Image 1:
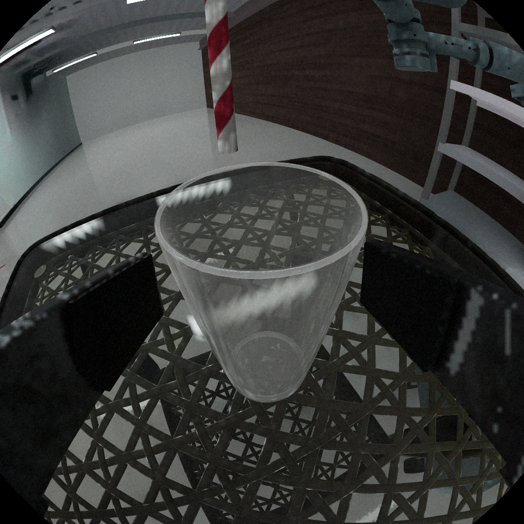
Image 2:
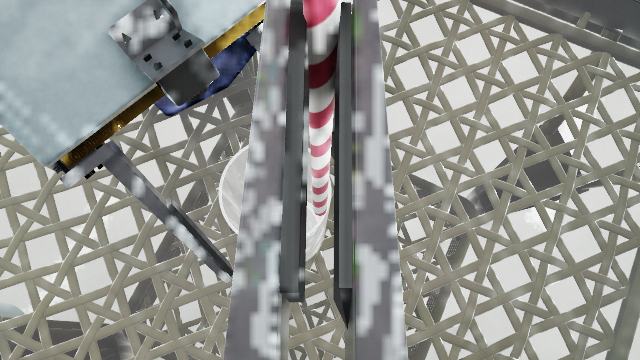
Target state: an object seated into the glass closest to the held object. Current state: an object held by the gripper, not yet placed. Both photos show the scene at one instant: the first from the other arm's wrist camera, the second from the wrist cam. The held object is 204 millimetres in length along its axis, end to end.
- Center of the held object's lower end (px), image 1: (228, 151)
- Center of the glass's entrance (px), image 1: (260, 196)
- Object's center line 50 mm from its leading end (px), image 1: (216, 10)
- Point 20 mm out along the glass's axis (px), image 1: (257, 122)
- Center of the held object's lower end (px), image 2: (320, 209)
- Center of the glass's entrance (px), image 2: (274, 190)
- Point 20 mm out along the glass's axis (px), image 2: (271, 180)
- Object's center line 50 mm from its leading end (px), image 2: (320, 181)
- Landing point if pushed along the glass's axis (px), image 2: (320, 212)
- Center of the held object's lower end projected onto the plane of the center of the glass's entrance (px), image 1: (230, 167)
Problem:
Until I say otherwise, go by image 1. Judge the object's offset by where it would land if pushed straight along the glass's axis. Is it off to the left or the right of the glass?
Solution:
left
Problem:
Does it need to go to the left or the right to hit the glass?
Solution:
right
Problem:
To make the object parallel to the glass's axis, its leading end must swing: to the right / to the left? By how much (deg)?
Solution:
0 degrees
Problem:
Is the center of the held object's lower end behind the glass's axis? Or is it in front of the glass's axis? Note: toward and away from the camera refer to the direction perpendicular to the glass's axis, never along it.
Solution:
Behind
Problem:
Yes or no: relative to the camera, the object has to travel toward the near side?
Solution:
Yes
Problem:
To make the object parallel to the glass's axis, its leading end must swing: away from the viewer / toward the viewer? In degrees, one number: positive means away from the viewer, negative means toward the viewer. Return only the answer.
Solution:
0
